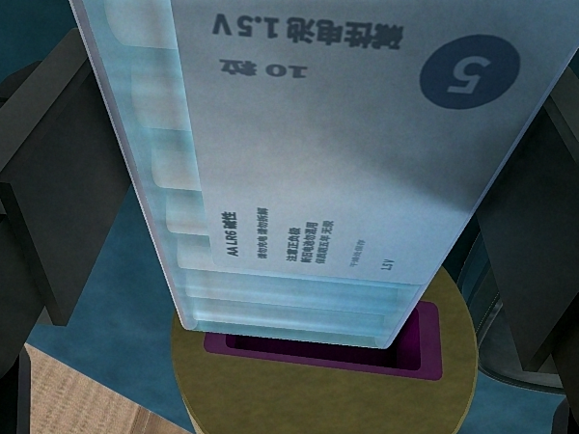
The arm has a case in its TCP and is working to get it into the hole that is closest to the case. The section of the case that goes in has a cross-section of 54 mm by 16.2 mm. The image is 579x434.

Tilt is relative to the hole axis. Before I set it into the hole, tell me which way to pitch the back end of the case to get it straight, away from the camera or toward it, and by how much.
Away from the camera by 3°
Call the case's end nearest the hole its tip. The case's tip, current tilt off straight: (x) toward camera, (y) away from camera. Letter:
y
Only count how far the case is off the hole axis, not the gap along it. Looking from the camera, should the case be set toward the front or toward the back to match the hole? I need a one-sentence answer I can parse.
It should be set toward the back.
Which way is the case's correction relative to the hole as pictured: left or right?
Right
